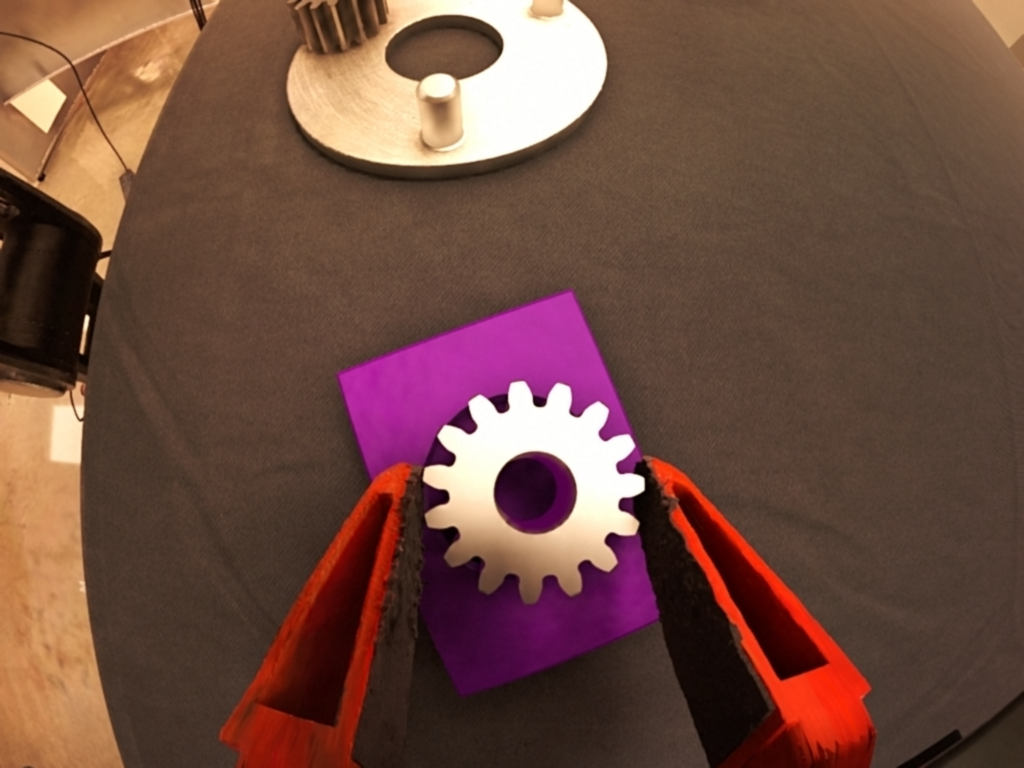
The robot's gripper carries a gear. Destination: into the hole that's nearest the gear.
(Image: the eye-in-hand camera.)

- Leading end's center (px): (525, 489)
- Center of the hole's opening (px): (515, 486)
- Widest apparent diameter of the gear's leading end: 176 px
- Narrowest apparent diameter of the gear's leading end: 174 px
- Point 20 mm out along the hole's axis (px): (520, 489)
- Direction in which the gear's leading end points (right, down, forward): [-0.05, 0.20, 0.98]
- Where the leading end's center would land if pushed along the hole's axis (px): (524, 488)

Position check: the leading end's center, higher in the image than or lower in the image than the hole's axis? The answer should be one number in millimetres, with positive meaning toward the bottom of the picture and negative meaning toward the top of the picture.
0

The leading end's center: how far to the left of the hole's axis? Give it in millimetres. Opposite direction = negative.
-2

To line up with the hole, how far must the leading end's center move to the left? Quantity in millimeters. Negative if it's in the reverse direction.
2

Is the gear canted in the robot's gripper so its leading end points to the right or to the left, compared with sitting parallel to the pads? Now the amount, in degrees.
0°
